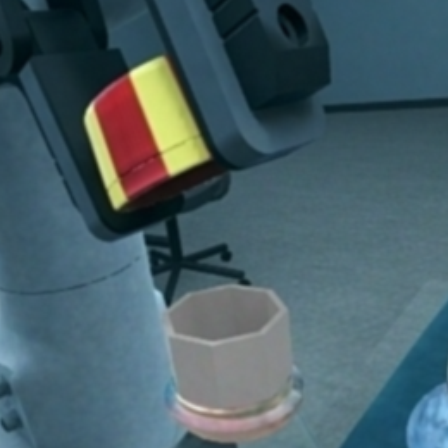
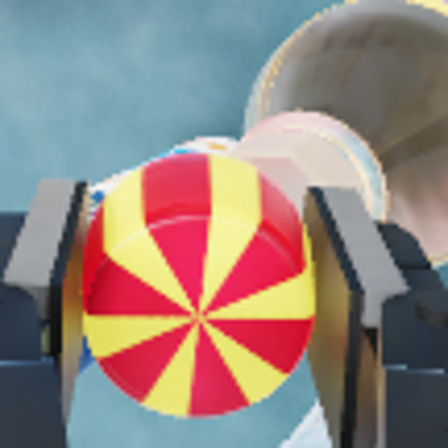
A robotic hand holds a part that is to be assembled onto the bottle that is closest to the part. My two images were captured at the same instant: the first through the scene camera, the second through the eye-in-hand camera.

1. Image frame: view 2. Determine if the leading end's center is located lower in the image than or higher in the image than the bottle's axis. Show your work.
Leading end at (196, 258), bottle at (266, 221)
Gap along the axis ≈ 28.8 mm
Pushed straight on, it lands at (267, 208)
Its miss has a component of 13.4 px up in the image
Scale that way ≈ 5.92 px/mm
Offset = 13.4 / 5.92 = 2.3 mm
Answer: Higher
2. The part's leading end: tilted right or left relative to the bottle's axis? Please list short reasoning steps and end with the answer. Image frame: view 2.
Leading end at (196, 258)
10 mm back along its center line: (197, 289)
If it were straight, that would be at (166, 279)
The difference has a component of 29.0 px right
At about 6.92 px/mm, that's 29.0 / 6.92 = 4.2 mm
Its tail end leans asin(4.2 / 10) = 25° that way, so its leading end points left
Answer: Left
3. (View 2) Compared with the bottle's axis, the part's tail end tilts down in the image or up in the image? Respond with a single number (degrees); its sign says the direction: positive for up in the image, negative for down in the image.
-6
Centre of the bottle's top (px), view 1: (222, 311)
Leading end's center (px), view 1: (195, 177)
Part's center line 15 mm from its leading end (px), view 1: (163, 100)
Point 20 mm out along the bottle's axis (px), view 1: (209, 219)
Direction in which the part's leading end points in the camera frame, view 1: [0.39, 0.92, 0.04]
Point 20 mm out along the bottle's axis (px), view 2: (220, 256)
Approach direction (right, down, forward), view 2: [0.39, -0.09, 0.91]
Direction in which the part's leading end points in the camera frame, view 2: [-0.03, -0.21, 0.98]
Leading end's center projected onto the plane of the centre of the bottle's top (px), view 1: (215, 316)
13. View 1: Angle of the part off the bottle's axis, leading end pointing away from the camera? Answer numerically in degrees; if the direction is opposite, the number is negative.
-21
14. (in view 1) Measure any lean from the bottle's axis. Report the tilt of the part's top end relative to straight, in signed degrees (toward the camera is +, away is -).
-21°
